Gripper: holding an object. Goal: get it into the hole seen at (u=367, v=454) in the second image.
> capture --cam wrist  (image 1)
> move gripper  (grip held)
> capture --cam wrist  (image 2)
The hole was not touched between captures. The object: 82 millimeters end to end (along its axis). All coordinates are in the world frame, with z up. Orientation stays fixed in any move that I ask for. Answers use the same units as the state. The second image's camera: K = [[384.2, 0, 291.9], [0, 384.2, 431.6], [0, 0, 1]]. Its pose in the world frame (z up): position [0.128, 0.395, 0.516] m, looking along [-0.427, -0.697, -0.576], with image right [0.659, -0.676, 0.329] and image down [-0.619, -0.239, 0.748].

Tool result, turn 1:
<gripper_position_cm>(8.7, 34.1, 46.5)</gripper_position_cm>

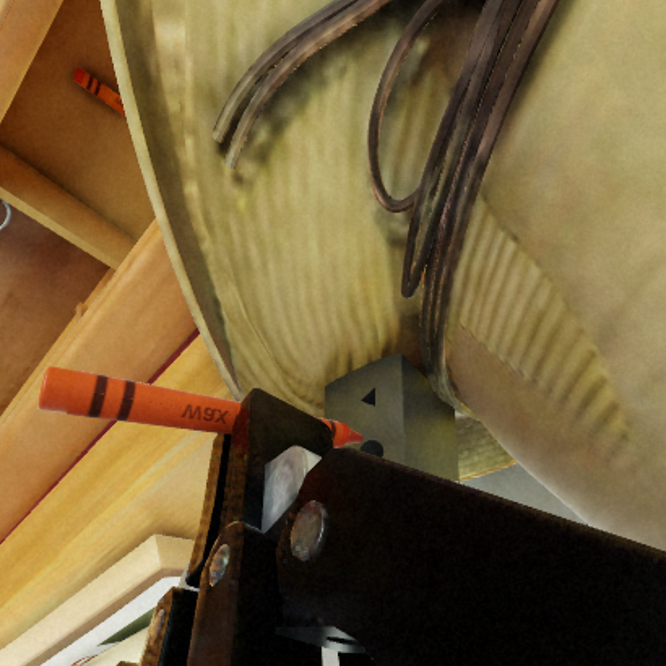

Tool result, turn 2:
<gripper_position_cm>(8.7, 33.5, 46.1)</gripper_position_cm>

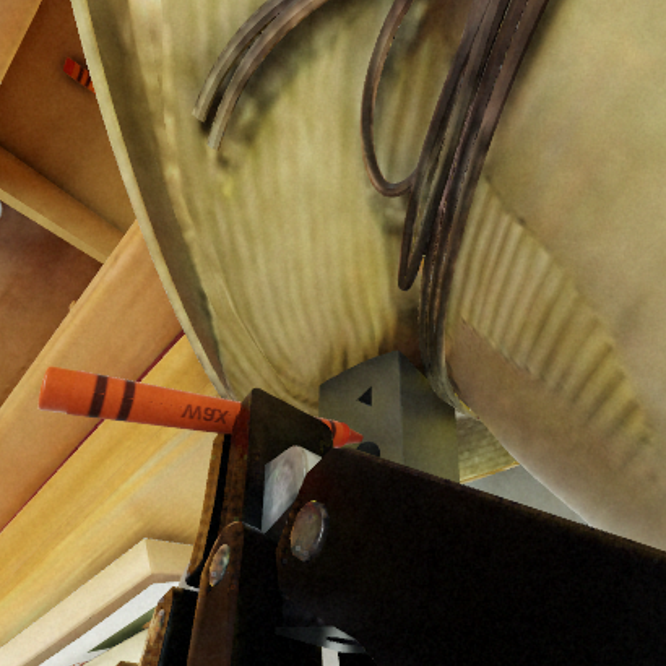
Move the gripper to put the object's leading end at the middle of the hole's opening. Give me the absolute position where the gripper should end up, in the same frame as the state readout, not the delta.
(8.3, 32.7, 46.2)
